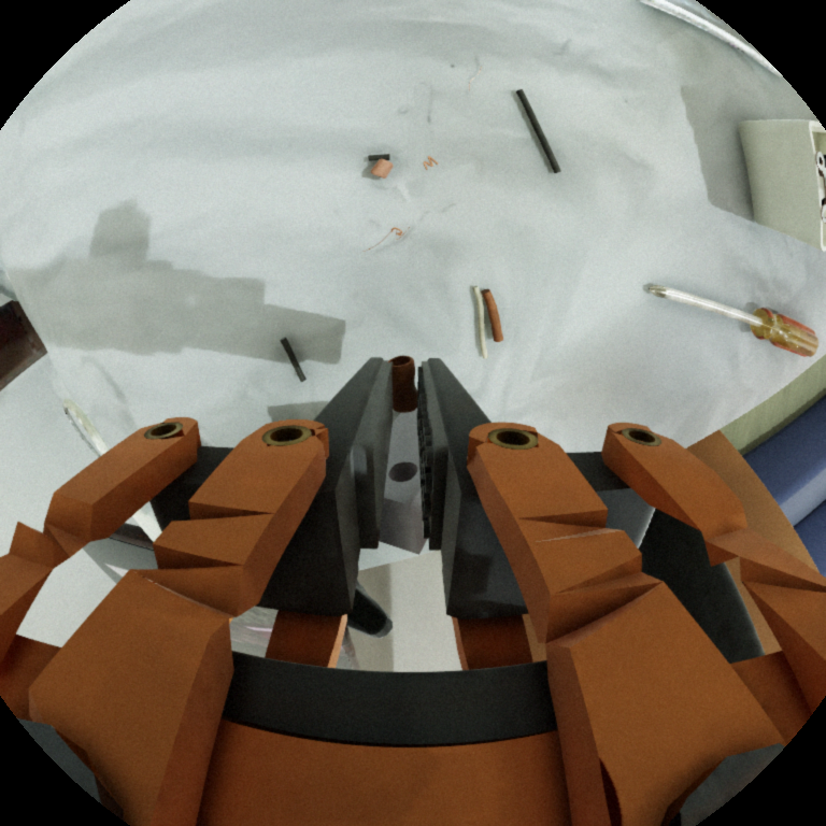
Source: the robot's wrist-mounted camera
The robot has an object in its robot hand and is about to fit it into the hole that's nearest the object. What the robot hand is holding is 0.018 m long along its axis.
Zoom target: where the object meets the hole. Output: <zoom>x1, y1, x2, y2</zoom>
<zoom>290, 300, 510, 520</zoom>
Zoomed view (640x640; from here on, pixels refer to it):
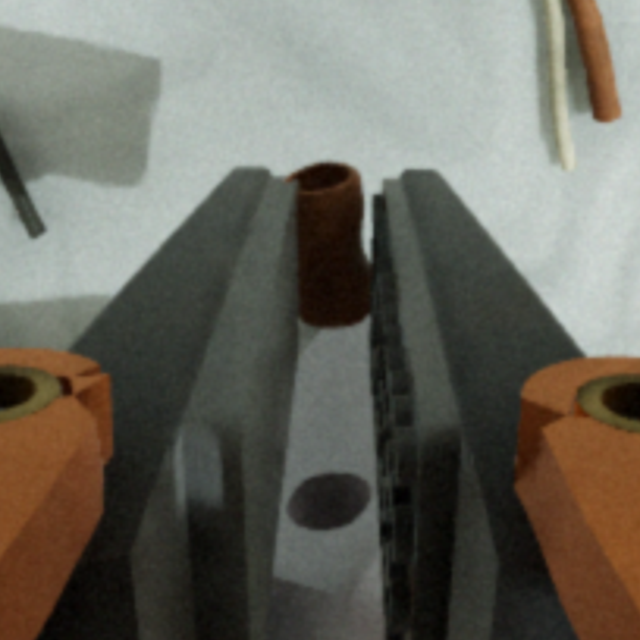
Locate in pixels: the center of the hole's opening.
(329, 500)
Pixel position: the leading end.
(338, 313)
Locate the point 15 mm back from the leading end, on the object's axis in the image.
(323, 197)
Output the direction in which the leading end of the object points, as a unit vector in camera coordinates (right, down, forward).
[0.09, 0.81, 0.58]
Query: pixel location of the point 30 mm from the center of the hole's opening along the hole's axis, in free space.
(294, 302)
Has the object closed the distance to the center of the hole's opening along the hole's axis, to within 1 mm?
No
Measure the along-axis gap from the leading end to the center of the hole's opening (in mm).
24.9 mm
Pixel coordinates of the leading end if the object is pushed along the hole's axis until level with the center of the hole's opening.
(361, 472)
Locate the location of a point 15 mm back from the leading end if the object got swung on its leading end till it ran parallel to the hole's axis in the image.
(321, 197)
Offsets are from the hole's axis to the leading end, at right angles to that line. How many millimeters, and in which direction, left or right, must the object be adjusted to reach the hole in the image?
4.6 mm, left
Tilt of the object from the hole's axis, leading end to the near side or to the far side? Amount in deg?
Far side, 1 deg
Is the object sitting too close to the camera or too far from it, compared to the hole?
Too far
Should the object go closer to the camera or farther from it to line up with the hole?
Closer
